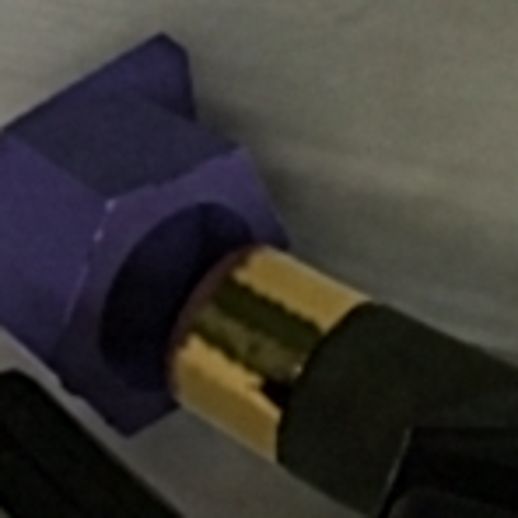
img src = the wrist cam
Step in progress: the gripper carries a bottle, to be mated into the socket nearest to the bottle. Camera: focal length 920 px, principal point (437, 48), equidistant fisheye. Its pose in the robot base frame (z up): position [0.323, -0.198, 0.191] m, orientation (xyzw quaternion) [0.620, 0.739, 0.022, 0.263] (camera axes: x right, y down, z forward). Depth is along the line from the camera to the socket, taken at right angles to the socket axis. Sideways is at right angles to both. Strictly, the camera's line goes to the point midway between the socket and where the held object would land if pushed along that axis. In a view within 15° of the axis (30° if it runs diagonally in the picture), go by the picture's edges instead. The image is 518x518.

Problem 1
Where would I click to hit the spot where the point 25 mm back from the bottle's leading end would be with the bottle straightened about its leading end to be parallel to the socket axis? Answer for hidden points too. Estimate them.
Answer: (301, 372)
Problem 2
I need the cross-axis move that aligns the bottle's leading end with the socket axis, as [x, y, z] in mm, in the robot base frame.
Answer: [-10.8, -2.3, 8.5]
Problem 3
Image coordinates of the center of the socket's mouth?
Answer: (182, 300)
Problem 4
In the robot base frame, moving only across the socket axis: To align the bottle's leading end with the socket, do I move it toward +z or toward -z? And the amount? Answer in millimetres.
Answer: +z, 9 mm
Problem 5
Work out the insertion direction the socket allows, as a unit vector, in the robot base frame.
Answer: [0.03, -0.97, -0.23]
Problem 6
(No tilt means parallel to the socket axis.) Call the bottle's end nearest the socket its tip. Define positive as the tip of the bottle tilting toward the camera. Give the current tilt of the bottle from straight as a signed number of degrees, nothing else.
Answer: 6.4
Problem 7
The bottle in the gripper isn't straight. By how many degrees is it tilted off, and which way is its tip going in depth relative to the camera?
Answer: 6.4°, tip toward the camera
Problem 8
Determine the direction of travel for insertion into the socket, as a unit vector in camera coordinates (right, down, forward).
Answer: [-0.82, -0.28, 0.49]
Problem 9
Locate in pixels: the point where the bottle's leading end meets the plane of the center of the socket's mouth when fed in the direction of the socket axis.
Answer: (212, 317)
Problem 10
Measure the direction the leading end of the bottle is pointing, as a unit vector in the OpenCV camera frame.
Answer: [-0.86, -0.32, 0.39]
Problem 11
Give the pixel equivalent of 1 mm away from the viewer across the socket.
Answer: 2.6
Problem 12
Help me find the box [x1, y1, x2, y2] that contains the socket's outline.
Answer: [99, 202, 255, 391]
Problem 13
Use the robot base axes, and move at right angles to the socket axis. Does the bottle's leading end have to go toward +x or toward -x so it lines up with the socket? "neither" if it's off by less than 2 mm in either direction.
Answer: -x
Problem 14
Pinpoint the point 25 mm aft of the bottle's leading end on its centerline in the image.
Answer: (307, 372)
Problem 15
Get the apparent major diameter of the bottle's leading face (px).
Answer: 179 px
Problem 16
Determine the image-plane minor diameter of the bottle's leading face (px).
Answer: 85 px
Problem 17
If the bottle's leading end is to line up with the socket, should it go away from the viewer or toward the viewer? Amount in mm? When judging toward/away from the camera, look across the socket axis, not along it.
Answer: Toward, 14 mm
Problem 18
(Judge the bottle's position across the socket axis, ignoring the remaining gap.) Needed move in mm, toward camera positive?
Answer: 14 mm
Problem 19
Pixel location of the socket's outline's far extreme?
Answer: (232, 331)
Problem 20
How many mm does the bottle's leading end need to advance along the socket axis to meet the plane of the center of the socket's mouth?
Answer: 4 mm
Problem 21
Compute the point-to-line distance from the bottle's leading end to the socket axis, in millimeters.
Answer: 14 mm
